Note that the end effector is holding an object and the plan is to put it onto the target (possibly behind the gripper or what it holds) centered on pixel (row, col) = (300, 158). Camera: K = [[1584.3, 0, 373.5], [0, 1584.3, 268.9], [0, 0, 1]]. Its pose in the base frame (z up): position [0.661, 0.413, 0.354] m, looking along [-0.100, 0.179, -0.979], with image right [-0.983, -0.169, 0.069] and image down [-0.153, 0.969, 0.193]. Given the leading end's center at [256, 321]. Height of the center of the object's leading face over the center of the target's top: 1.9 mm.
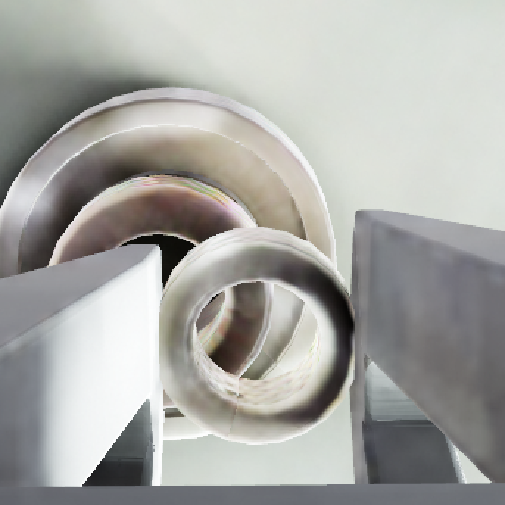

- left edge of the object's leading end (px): [157, 323]
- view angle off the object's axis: 13°
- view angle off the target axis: 13°
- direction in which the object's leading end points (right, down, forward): [-0.08, -0.19, 0.98]
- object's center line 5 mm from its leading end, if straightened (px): [256, 335]
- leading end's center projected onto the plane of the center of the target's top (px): [256, 316]
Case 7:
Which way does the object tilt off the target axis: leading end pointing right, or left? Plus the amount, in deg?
left, 1°
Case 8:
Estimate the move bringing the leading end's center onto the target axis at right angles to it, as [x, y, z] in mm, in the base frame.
[8.2, -0.1, 0.0]
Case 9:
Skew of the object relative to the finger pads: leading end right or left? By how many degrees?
0°
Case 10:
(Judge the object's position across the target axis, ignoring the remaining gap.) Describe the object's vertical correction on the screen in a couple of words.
Move it up
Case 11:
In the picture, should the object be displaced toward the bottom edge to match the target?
No
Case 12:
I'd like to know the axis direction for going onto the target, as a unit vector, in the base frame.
[0.00, 0.00, -1.00]
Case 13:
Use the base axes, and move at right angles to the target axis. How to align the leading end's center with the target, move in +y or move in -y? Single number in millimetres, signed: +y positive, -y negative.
0
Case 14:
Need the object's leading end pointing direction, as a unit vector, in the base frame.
[0.01, 0.01, -1.00]
